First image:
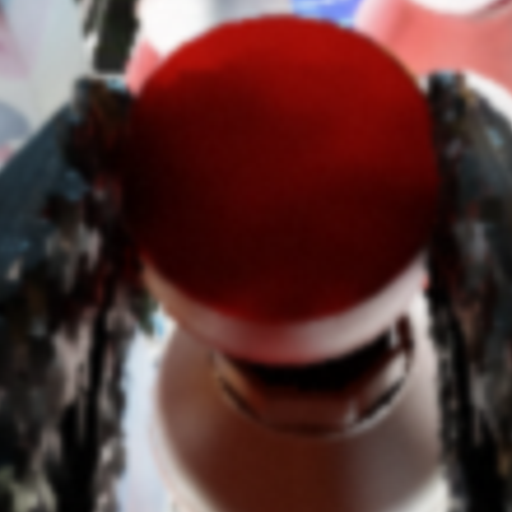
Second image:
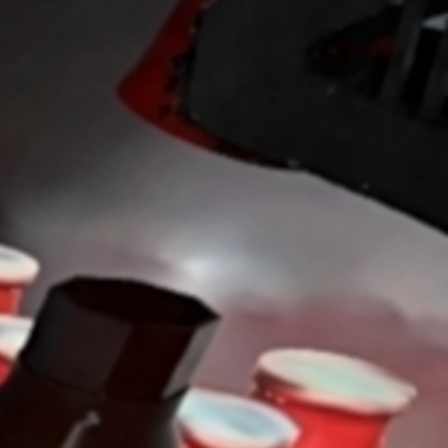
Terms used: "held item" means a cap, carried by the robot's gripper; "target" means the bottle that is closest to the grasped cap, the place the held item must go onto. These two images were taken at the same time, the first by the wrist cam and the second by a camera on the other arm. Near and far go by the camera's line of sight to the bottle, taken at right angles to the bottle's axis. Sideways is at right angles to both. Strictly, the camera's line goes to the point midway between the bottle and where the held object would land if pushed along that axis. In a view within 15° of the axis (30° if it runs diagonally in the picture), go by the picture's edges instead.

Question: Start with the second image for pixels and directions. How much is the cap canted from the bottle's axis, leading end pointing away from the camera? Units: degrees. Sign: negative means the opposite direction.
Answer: +2

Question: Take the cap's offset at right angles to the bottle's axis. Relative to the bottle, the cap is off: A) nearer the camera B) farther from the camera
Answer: A

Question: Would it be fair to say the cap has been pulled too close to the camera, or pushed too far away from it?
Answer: pulled

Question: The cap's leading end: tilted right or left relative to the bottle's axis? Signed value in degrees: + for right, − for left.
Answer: -10

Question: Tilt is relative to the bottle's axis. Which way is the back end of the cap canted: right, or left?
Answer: It's canted right.

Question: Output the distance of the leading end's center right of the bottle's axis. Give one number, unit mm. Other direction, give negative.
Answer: -0.3
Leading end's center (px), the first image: (283, 211)
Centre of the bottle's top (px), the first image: (309, 306)
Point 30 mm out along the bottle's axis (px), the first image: (305, 190)
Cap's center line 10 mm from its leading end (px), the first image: (281, 179)
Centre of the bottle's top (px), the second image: (133, 301)
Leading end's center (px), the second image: (219, 123)
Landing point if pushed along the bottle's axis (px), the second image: (129, 304)
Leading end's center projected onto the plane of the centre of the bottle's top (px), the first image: (290, 308)
